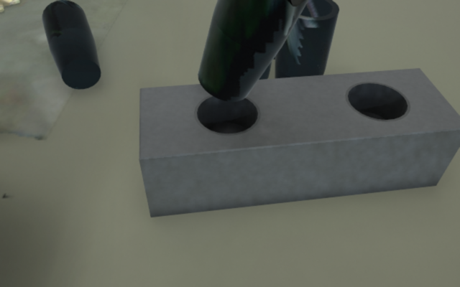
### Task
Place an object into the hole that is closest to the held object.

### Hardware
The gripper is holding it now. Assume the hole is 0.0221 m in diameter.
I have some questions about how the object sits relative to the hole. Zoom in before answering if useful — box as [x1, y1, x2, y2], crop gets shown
[110, 10, 350, 250]
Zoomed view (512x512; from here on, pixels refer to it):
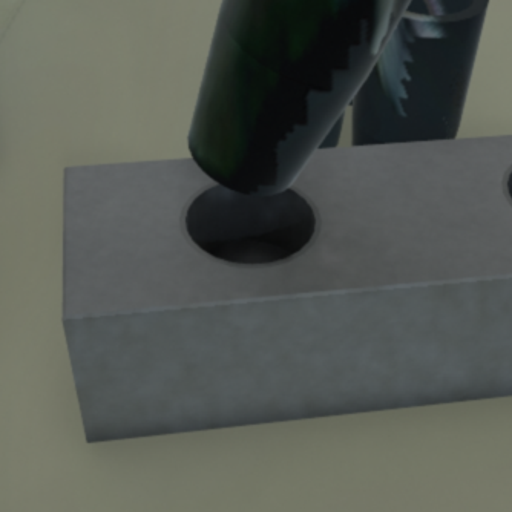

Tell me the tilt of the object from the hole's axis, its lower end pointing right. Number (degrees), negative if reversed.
-18.4

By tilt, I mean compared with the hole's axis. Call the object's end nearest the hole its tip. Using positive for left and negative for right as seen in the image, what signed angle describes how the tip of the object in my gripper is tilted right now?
18.4°

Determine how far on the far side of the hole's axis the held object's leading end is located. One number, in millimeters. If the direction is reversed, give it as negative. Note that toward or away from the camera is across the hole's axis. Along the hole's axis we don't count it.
1.3

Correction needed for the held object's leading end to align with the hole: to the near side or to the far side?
Near side

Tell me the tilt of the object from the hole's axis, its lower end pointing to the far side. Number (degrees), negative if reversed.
5.5

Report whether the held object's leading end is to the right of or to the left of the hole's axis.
Left

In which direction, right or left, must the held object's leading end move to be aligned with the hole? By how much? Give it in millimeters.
1.4 mm right
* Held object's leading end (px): (243,152)
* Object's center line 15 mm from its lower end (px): (276,81)
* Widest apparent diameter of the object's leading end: 118 px
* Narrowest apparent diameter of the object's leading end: 75 px
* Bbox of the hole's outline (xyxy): [185, 179, 315, 264]
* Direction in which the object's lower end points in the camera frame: [-0.34, 0.60, 0.73]
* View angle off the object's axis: 50.8°
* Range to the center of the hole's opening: 14.7 cm
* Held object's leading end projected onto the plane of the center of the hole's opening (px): (242,214)
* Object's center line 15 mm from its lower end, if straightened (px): (244,70)
